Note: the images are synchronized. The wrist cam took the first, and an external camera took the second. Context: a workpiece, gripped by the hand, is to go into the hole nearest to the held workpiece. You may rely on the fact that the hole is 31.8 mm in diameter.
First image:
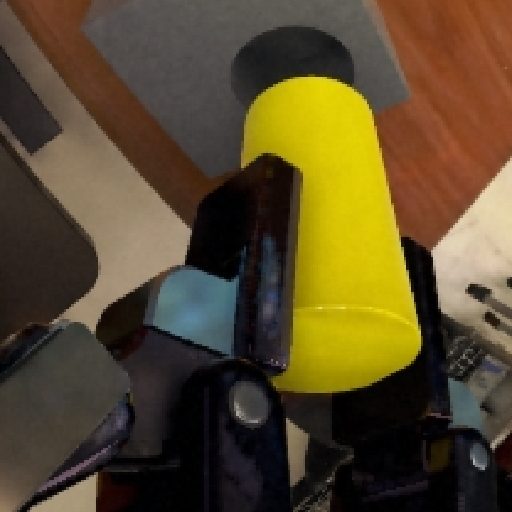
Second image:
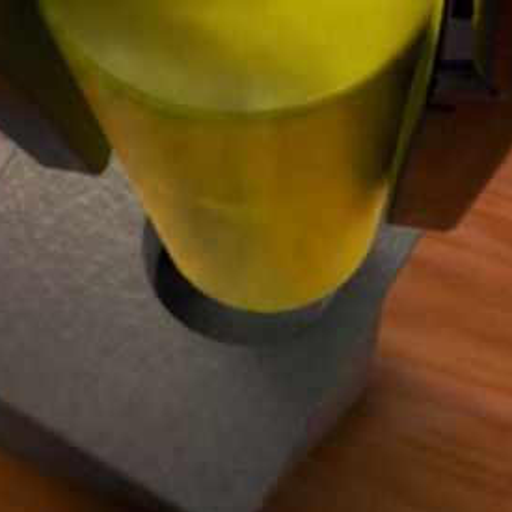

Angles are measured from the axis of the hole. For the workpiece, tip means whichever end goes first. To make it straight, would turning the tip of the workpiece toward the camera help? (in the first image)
Yes
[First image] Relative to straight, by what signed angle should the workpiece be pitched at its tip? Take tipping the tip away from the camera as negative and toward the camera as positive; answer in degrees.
+6°
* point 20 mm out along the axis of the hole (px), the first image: [298, 133]
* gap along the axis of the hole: 18.0 mm
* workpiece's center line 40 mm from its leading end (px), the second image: [255, 55]
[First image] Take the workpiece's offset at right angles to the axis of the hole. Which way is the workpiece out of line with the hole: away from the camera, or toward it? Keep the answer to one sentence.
It is out of line away from the camera.
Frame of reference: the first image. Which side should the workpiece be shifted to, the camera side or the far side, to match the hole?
The camera side, 0.8 mm.
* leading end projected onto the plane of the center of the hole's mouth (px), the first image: [303, 79]
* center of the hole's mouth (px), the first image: [292, 78]
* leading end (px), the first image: [309, 128]
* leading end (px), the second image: [268, 206]
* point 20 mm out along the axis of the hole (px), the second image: [251, 208]
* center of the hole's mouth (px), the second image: [245, 243]
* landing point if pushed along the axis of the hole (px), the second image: [261, 238]
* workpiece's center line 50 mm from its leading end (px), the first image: [323, 314]
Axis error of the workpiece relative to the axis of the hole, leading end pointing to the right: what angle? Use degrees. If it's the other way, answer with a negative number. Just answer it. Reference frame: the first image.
2
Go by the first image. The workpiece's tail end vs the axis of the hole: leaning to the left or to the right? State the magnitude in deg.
left, 2°
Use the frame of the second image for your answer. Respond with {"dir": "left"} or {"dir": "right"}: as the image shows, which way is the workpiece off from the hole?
{"dir": "right"}
